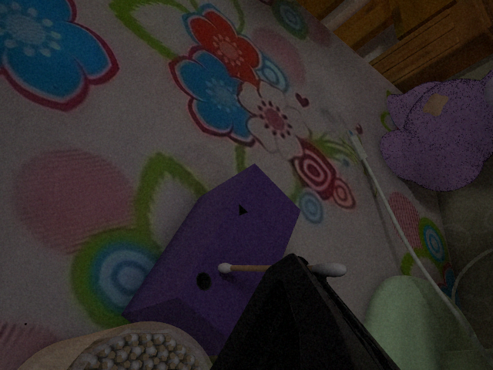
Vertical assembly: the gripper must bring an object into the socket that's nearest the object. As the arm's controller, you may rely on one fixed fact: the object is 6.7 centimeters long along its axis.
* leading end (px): (219, 267)
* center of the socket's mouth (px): (203, 281)
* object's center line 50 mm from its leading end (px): (302, 269)
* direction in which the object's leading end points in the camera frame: [-0.56, 0.16, 0.81]
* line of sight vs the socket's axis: 35°
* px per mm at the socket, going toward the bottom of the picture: 2.5
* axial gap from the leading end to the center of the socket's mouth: 4.9 mm
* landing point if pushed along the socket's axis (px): (212, 270)

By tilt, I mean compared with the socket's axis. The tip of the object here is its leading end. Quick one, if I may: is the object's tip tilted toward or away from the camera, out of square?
Away

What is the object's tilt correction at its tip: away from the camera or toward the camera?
The tip needs 9° toward the camera.

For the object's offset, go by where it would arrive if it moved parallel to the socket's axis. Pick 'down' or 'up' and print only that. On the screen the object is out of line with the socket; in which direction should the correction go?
down

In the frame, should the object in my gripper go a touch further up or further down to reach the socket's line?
down

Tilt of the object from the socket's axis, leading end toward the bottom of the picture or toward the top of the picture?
up

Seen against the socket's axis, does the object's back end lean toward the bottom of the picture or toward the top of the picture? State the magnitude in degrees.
down, 10°

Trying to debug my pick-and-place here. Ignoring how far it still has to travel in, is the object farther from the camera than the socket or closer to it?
Farther
